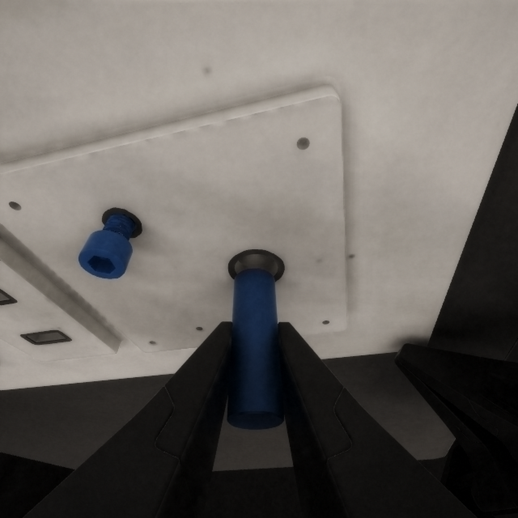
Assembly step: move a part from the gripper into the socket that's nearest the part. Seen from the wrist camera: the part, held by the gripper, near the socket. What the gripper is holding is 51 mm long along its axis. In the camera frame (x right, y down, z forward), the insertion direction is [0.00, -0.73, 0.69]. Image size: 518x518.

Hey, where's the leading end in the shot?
(254, 280)

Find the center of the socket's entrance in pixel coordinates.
(256, 269)

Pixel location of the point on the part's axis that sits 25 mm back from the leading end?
(254, 338)

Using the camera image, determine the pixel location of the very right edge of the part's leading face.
(274, 280)

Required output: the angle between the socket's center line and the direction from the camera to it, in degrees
48.5

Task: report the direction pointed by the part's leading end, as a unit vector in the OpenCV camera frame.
[-0.01, -0.72, 0.69]

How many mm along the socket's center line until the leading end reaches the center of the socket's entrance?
1.3 mm

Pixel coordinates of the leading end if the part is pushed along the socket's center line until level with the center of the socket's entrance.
(254, 278)

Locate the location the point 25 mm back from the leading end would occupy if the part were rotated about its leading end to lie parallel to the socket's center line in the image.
(253, 338)

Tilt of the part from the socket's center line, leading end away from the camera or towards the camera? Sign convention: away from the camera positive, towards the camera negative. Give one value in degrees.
+0.4

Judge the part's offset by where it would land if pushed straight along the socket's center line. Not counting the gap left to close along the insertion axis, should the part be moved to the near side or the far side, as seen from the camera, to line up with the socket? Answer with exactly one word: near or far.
near

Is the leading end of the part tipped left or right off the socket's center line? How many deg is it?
0.5° left
